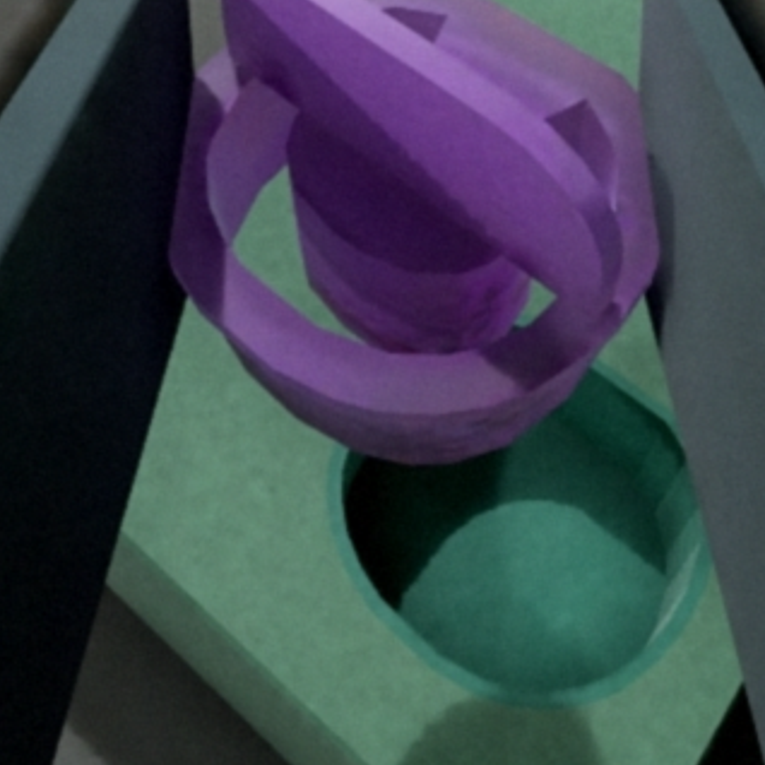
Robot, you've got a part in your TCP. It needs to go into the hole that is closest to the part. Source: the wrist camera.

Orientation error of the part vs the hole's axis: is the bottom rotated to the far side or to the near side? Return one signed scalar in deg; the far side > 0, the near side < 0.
1.4

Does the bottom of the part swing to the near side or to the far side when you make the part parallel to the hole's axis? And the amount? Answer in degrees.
near side, 1.4 deg

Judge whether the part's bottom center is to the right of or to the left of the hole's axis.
left

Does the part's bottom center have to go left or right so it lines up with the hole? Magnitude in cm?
right, 1.2 cm

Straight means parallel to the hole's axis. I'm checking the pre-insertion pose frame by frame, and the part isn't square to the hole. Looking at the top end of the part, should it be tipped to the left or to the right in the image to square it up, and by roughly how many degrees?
To the right, about 4.2°
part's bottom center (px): (413, 261)
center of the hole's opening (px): (521, 490)
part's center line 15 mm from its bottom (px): (410, 128)
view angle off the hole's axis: 21.2 deg
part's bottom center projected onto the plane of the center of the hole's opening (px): (384, 469)
